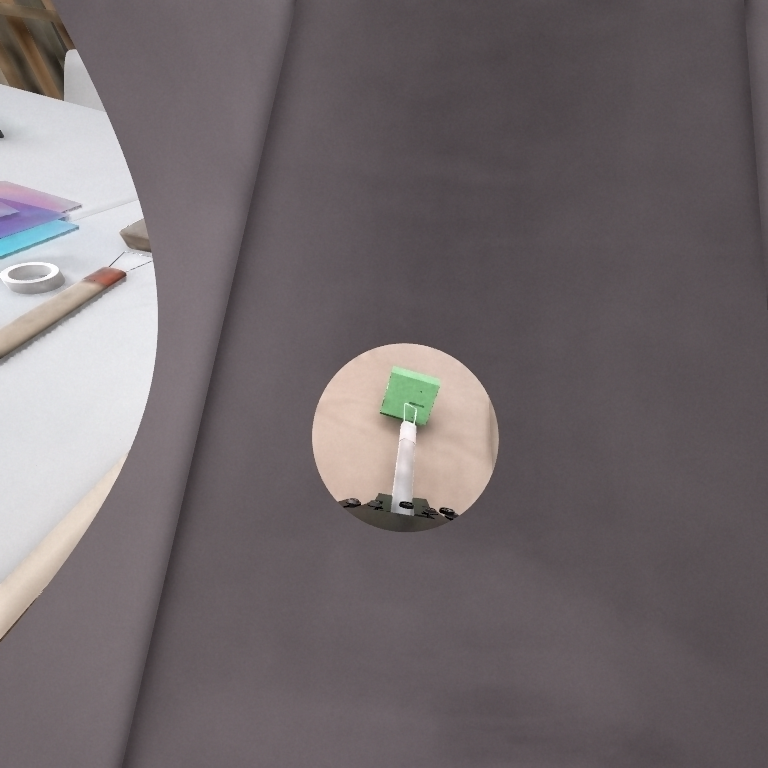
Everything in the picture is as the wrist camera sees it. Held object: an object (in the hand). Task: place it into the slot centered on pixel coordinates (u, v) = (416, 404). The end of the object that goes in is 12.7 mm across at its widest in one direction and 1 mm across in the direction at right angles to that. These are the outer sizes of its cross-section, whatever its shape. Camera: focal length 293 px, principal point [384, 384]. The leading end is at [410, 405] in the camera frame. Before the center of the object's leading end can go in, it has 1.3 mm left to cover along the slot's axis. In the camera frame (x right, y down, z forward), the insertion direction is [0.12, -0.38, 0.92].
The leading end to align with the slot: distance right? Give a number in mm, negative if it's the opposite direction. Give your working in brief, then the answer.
Leading end at [410, 405], slot at [416, 404]
Gap along the axis ≈ 1.3 mm
Pushed straight in, it lands at [410, 404]
Its miss has a component of 5.9 px left
Scale that way ≈ 1.16 px/mm
Offset = 5.9 / 1.16 = 5.1 mm
So: 5.1
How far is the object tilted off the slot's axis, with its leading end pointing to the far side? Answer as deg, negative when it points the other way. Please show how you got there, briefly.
If it were straight, the object would be seen about 27° from end-on
It's seen about 36° from end-on
Its tail end leans 36 - 27 = 9° to the far side, so its leading end points to the near side
So: -9
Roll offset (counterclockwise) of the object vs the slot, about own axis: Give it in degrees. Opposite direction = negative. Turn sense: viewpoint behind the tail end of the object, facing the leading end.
-14
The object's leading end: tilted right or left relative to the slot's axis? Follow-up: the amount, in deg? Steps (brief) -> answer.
Leading end at [410, 405]
50 mm back along its center line: [406, 446]
If it were straight, that would be at [408, 437]
The difference has a component of 0.6 px left
At about 1.41 px/mm, that's 0.6 / 1.41 = 0.4 mm
Its tail end leans asin(0.4 / 50) = 0° that way
So: 0°
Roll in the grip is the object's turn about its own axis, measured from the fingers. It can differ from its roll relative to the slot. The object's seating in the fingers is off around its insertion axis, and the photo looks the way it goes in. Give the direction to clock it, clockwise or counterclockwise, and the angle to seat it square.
counterclockwise, 25°
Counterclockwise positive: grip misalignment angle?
-25°
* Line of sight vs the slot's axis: 27°
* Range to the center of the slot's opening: 25.6 cm
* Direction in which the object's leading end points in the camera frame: [0.13, -0.53, 0.84]
